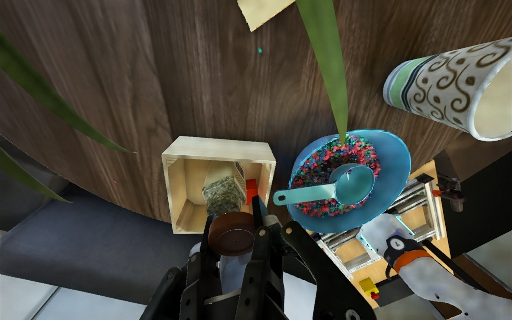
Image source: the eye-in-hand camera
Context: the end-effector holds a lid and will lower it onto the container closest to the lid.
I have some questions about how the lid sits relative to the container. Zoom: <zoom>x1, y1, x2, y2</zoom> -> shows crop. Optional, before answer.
<zoom>190, 140, 310, 260</zoom>
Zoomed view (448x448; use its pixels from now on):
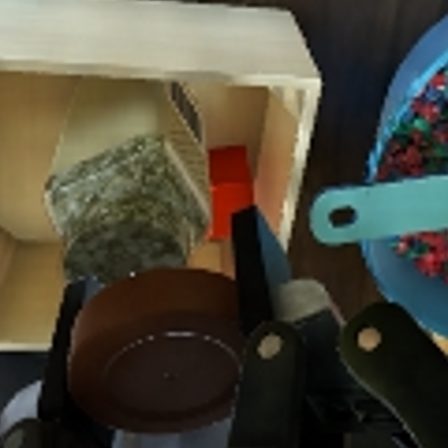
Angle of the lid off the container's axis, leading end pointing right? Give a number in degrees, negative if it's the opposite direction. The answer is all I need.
-2
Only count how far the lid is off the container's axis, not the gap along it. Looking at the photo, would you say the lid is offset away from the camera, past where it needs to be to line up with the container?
No
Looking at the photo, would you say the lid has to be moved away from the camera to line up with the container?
Yes
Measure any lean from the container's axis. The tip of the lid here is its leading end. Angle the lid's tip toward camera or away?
away
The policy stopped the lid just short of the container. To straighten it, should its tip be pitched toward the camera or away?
Its tip should be pitched away from the camera.
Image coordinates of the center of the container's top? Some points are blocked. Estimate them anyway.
(125,272)
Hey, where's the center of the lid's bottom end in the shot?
(170,332)
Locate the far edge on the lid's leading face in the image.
(165,390)
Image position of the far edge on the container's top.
(123,319)
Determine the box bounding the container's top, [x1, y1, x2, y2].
[58, 220, 190, 318]
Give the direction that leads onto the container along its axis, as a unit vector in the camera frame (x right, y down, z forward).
[-0.10, -0.46, 0.88]
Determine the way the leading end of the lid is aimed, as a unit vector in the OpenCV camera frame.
[-0.12, -0.51, 0.85]
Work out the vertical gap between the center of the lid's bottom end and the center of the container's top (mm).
27.9 mm
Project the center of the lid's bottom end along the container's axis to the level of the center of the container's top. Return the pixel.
(171,247)
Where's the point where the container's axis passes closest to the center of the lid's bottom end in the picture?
(116,360)
